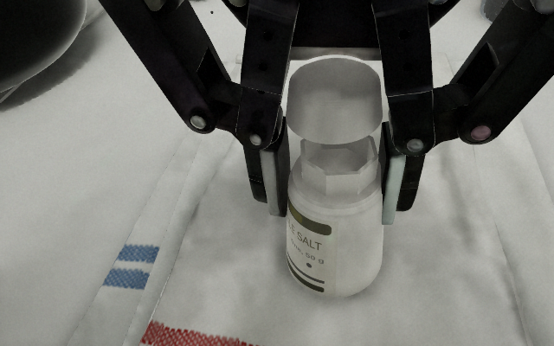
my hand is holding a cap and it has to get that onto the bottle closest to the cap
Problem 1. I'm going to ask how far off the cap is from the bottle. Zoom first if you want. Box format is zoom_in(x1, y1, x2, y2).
zoom_in(230, 40, 400, 210)
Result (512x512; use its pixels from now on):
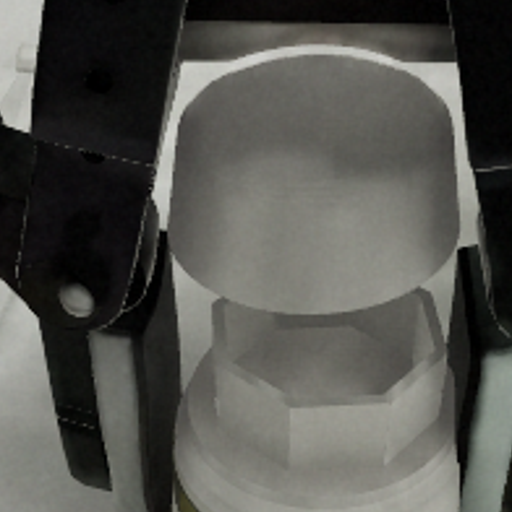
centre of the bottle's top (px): [326, 327]
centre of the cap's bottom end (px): [311, 219]
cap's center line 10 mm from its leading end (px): [314, 143]
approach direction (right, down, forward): [0.06, 0.72, 0.70]
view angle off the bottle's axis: 49 degrees
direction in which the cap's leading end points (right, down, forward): [0.07, 0.73, 0.68]
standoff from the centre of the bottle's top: 11.4 mm
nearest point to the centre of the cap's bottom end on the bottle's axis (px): [331, 248]
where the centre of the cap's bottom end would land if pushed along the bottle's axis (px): [308, 297]
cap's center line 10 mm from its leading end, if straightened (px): [315, 144]

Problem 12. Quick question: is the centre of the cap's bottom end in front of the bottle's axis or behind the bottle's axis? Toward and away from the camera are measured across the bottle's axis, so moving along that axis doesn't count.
behind

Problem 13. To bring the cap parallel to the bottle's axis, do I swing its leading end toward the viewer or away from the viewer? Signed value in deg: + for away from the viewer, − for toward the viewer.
1
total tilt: 1 degree
